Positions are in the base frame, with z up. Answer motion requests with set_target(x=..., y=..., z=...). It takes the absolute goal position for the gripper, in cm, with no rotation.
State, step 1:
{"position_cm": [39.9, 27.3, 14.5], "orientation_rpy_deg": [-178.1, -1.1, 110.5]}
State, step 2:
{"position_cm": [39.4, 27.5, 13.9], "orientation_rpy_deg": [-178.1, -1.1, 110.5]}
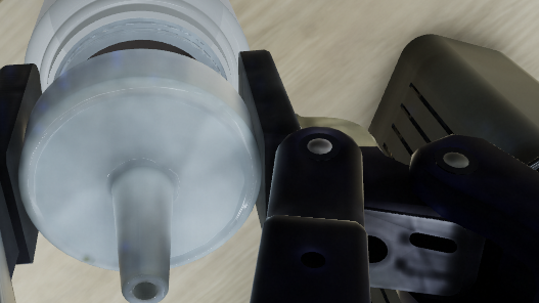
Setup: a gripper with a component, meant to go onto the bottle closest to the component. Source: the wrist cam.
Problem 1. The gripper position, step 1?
[39.9, 27.3, 14.5]
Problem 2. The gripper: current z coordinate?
13.9 cm
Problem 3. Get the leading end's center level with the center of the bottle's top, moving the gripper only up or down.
set_target(x=39.4, y=27.5, z=12.5)
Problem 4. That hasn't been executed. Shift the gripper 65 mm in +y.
set_target(x=39.4, y=34.0, z=13.9)
